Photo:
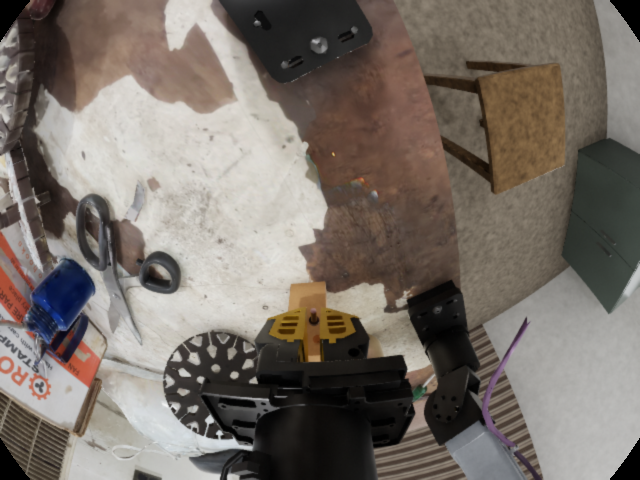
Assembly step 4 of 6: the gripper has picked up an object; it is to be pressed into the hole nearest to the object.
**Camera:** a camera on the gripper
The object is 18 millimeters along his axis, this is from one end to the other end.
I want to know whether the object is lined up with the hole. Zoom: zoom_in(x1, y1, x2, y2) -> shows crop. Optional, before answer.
zoom_in(260, 260, 360, 360)
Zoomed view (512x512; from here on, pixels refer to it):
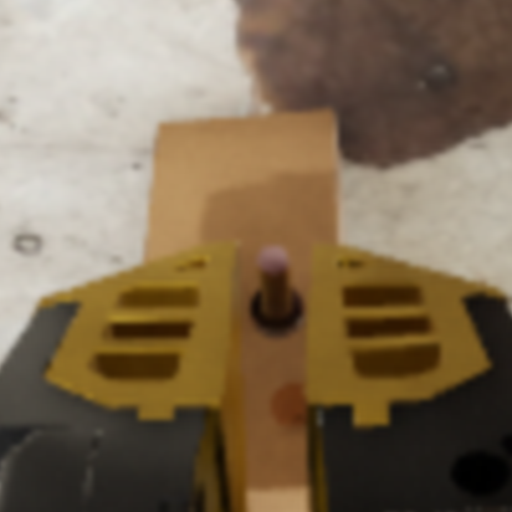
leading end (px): (277, 315)
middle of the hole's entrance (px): (296, 404)
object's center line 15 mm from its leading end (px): (272, 270)
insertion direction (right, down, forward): [0.10, 0.80, 0.59]
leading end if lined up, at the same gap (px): (275, 301)
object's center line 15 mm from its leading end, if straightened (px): (265, 255)
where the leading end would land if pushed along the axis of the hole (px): (298, 417)
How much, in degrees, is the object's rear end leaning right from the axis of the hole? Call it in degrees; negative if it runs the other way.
+2
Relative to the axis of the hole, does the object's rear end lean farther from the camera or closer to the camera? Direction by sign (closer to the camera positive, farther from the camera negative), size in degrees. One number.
+11
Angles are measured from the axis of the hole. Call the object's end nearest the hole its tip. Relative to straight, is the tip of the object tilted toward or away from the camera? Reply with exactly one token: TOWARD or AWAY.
AWAY
